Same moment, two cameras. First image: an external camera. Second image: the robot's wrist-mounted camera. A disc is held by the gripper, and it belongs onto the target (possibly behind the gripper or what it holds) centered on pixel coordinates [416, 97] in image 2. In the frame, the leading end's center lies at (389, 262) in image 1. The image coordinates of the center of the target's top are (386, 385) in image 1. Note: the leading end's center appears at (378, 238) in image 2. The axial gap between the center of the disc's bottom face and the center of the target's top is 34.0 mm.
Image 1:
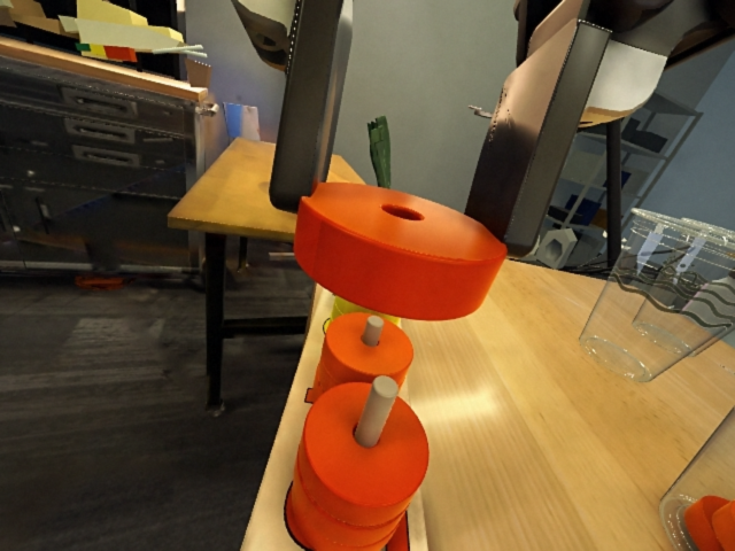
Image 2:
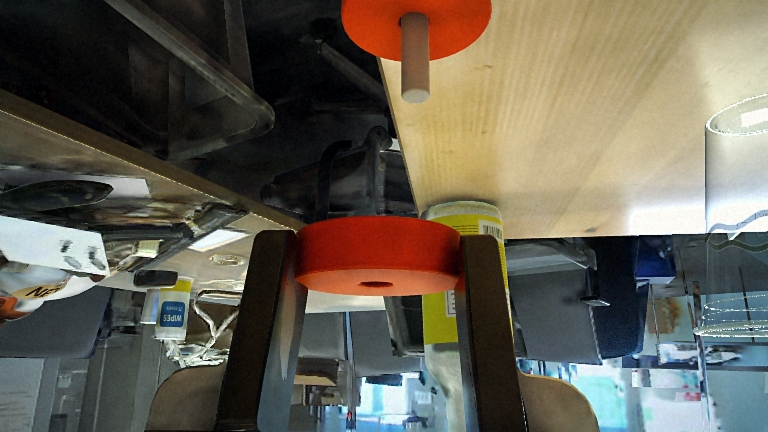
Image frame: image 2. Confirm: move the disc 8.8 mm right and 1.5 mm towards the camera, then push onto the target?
Yes. It's already straight, so go ahead.
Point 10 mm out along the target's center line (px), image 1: (397, 356)
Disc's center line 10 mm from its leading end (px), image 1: (404, 213)
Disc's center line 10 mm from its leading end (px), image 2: (378, 283)
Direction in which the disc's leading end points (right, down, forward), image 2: [0.01, -0.96, 0.29]
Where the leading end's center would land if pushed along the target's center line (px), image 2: (379, 101)
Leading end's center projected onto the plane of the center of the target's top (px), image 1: (352, 383)
